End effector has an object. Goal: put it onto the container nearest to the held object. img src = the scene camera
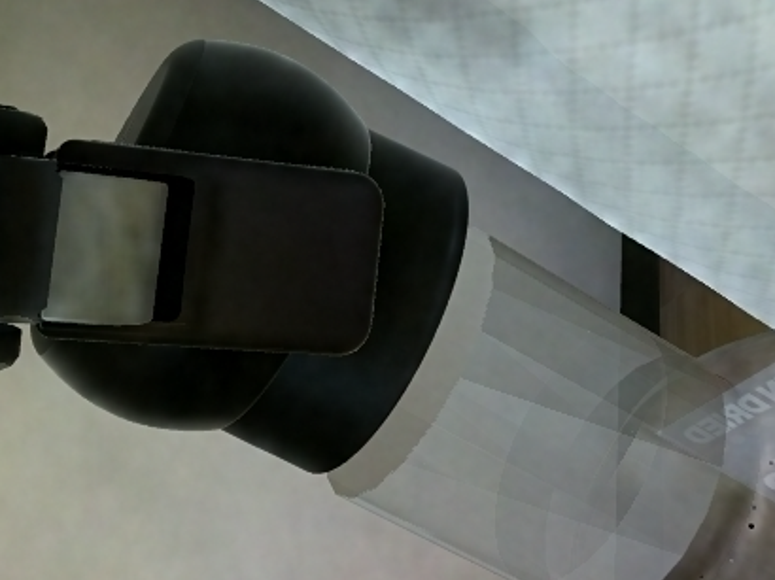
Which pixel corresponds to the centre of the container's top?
(406, 357)
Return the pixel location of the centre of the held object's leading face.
(379, 315)
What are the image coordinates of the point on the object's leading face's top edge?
(449, 168)
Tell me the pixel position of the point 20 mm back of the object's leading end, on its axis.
(256, 256)
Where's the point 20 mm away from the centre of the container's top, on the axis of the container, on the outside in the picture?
(284, 290)
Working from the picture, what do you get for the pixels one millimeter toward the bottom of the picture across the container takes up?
7.2
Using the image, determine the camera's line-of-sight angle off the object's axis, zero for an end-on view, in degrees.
71.4°
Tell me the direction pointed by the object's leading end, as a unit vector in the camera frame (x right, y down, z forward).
[0.84, 0.45, 0.31]
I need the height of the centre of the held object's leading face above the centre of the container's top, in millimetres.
4.9 mm
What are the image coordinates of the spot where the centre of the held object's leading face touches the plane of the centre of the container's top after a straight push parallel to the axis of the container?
(407, 331)
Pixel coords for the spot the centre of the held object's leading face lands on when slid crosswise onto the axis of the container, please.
(376, 341)
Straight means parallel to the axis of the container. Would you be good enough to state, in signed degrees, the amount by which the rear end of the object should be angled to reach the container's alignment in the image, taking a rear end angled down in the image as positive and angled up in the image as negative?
-3.4°
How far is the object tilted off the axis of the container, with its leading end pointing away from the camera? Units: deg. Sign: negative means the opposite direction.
1.0
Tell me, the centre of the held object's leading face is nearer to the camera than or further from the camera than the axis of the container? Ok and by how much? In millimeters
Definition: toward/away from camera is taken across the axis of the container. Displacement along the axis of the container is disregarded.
Further, 4.9 mm
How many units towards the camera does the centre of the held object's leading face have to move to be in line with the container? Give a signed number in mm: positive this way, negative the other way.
4.9
